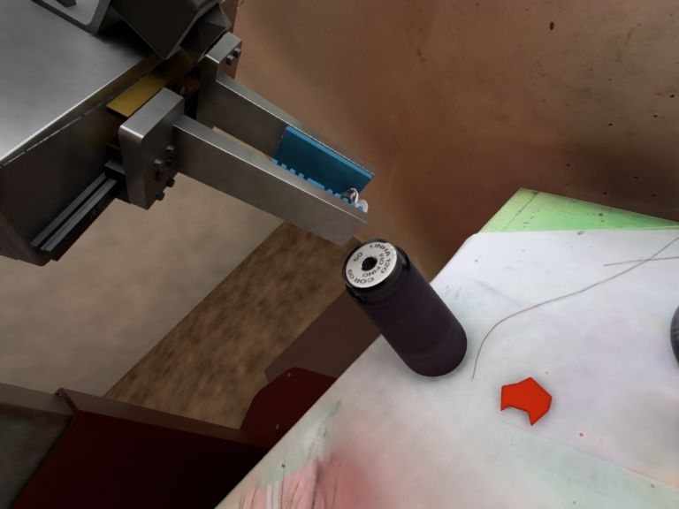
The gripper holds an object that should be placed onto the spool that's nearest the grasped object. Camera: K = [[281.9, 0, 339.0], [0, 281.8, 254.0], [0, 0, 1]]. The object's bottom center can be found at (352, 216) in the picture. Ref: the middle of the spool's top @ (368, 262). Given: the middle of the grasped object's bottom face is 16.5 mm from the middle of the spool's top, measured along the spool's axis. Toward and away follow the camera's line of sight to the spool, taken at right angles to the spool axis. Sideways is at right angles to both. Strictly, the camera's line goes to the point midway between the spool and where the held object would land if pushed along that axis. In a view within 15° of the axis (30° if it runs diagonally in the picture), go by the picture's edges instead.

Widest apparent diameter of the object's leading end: 40 px
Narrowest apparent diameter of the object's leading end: 19 px
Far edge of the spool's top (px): (356, 246)
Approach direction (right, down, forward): [0.52, 0.57, 0.63]
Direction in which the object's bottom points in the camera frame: [0.68, 0.53, 0.51]
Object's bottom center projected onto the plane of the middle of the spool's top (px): (366, 235)

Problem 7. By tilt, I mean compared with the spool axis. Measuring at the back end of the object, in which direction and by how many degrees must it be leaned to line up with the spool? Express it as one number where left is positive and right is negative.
-10°

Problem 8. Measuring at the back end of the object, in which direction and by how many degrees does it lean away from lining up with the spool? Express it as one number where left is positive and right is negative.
+10°

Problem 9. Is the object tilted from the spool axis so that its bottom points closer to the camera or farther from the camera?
Closer

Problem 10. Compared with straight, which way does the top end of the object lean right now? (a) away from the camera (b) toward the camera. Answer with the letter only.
a

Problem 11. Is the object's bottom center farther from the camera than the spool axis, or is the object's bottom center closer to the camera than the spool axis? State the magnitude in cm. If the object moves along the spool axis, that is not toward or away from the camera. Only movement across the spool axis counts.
Farther, 1.80 cm

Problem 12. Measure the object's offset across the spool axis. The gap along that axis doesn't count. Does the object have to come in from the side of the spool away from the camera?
Yes
